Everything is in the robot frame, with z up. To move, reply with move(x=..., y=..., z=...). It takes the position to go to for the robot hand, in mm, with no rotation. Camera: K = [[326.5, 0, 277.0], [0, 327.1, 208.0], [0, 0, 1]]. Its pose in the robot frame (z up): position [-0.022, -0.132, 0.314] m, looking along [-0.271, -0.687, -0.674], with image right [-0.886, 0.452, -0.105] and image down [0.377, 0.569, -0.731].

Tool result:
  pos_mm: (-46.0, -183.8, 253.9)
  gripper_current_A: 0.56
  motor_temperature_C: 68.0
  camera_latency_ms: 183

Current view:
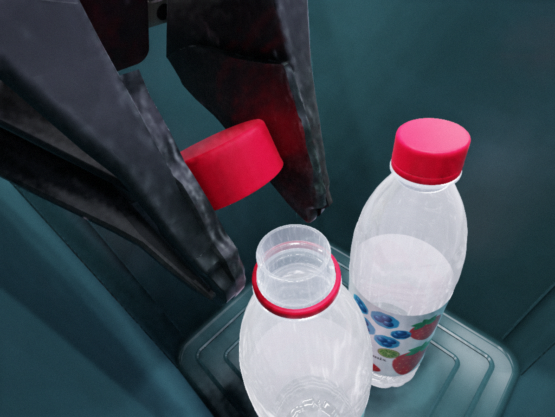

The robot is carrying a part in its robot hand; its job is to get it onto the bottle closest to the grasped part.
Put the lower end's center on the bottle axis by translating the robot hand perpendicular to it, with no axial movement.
move(x=-58.2, y=-174.4, z=253.9)
